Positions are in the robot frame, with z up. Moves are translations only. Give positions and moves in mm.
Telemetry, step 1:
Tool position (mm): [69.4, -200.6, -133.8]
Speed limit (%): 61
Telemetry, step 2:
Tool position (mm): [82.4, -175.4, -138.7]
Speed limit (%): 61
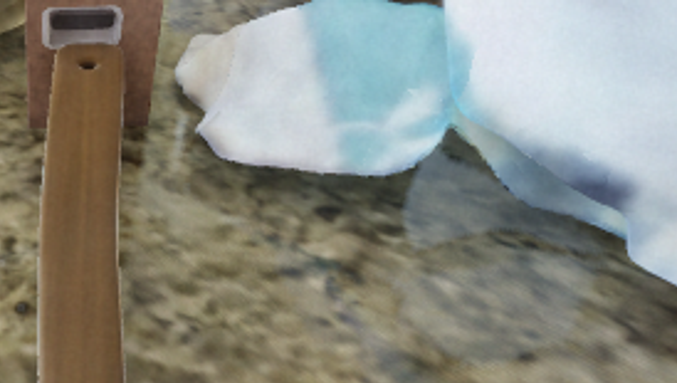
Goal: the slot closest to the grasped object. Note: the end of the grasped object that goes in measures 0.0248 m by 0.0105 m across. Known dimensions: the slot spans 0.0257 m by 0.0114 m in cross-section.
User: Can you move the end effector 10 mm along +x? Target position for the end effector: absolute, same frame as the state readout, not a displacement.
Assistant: [92.4, -175.4, -138.7]
